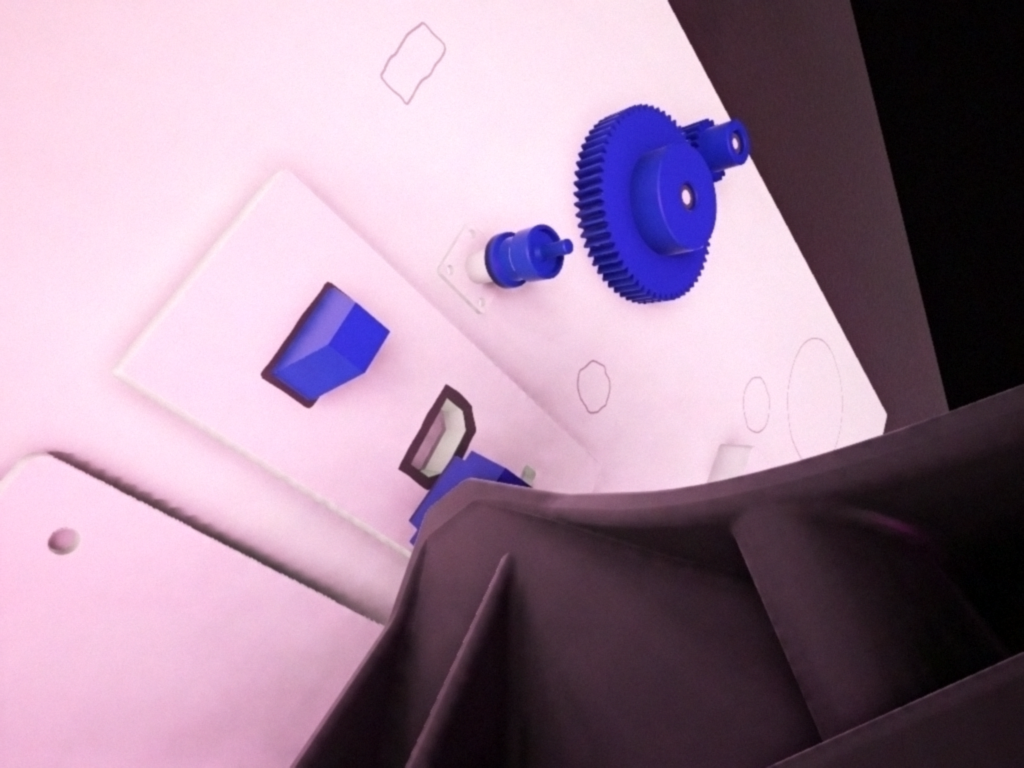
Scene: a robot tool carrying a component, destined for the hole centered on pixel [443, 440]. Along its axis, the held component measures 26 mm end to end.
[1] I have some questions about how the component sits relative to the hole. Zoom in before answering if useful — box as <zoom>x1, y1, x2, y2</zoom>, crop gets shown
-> <zoom>240, 320, 580, 660</zoom>
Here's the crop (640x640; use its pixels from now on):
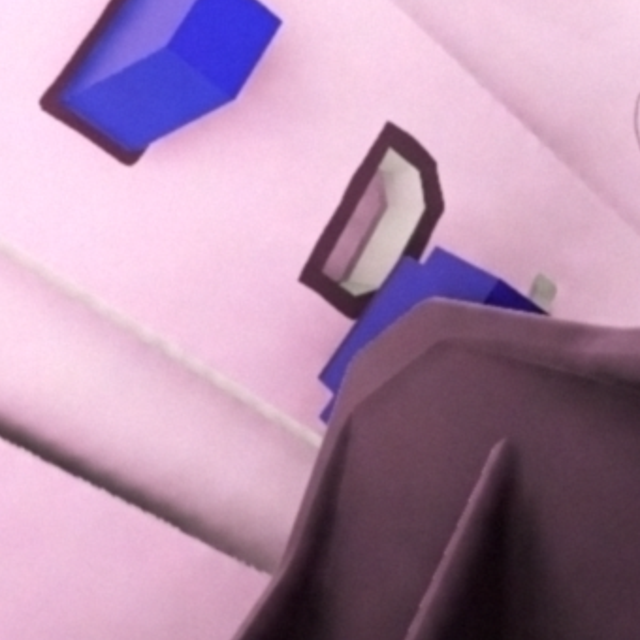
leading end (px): (386,332)
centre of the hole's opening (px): (383,227)
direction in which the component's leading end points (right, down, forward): [-0.43, -0.10, 0.90]
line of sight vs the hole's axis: 36°
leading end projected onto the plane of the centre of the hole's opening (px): (333,322)
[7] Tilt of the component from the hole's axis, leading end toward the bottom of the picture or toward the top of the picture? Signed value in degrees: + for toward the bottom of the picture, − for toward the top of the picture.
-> -10
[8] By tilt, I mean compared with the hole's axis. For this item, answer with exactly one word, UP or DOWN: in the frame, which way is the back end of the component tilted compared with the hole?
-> DOWN
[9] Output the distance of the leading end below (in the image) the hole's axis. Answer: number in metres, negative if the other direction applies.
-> +0.0121
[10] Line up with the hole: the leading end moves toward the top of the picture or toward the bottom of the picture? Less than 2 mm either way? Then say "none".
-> up
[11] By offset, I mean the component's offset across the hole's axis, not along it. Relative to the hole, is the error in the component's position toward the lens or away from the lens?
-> Toward the lens
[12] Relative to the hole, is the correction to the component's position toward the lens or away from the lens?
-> Away from the lens
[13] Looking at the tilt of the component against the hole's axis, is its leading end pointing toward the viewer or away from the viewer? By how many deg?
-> away, 15°
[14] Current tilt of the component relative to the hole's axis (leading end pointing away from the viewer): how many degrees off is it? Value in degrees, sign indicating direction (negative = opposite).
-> +15
